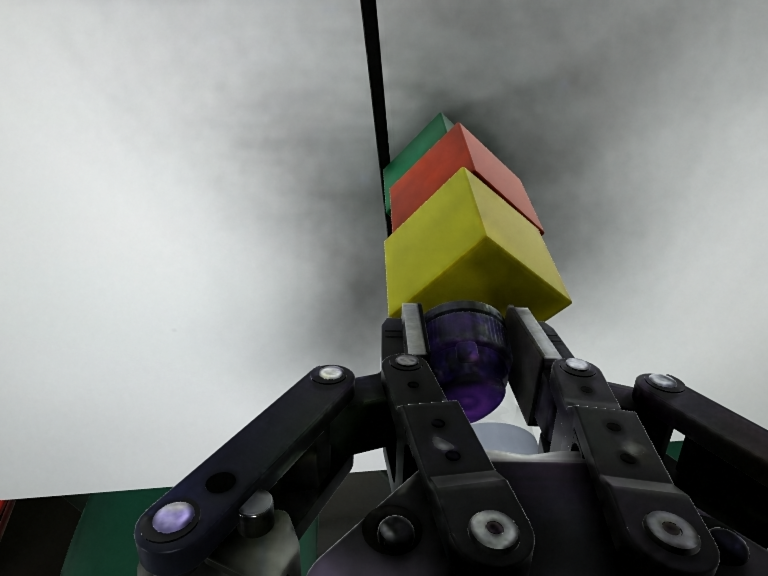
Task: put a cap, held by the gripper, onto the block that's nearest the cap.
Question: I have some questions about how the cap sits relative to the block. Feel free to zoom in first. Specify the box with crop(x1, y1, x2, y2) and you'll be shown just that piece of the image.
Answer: crop(210, 80, 610, 480)
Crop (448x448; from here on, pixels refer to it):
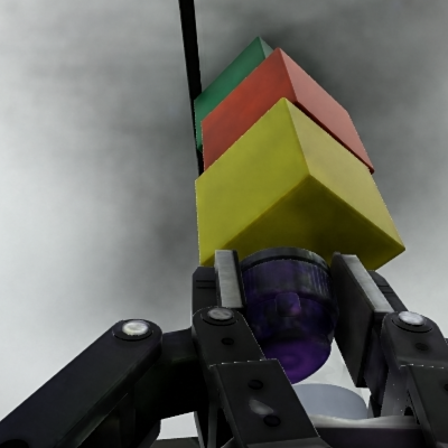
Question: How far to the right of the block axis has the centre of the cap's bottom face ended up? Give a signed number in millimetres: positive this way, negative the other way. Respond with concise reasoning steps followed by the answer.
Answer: Leading end at [279, 282], block at [302, 258]
Gap along the axis ≈ 14.6 mm
Pushed straight on, it lands at [273, 249]
Its miss has a component of 26.8 px to the left
Scale that way ≈ 3.04 px/mm
Offset = 26.8 / 3.04 = 8.8 mm
=> -8.8
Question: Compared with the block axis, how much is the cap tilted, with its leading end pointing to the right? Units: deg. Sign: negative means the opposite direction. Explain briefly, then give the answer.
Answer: Leading end at [279, 282]
20 mm back along its center line: [286, 335]
If it were straight, that would be at [290, 333]
The difference has a component of 4.0 px to the left
At about 3.55 px/mm, that's 4.0 / 3.55 = 1.1 mm
Its back end leans asin(1.1 / 20) = 3° that way, so its leading end points to the right
=> +3
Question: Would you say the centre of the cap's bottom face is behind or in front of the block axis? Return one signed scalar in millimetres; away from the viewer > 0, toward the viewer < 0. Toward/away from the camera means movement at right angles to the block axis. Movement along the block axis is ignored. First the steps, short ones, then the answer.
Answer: Leading end at [279, 282], block at [302, 258]
Gap along the axis ≈ 14.6 mm
Pushed straight on, it lands at [273, 249]
Its miss has a component of 15.4 px toward the viewer
Scale that way ≈ 2.11 px/mm
Offset = 15.4 / 2.11 = 7.3 mm
=> -7.3
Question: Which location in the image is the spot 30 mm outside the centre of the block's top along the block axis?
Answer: [321, 329]
